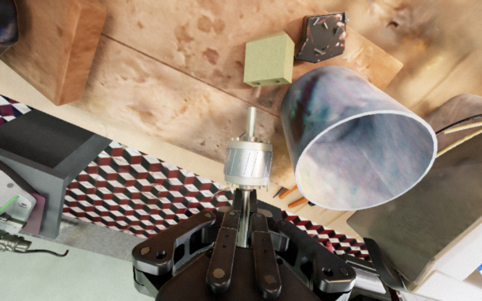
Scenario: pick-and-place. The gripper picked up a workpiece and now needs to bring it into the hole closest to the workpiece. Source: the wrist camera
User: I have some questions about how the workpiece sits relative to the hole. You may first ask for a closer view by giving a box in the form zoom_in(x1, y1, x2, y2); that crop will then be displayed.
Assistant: zoom_in(220, 70, 320, 170)
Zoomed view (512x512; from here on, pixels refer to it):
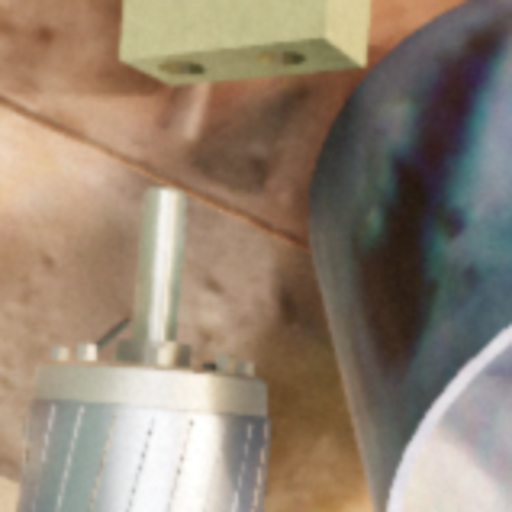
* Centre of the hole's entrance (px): [182, 68]
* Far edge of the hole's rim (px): [181, 75]
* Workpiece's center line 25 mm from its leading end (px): [155, 326]
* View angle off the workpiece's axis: 77°
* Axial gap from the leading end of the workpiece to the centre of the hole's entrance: 22.6 mm
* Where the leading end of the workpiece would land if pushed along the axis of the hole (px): [174, 66]
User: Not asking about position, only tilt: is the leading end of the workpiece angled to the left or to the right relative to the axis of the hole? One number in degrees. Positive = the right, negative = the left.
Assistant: 1
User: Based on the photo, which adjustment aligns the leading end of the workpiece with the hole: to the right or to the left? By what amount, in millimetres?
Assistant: Right, 1.5 mm
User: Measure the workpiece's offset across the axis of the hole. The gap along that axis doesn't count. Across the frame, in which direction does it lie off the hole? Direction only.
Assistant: left
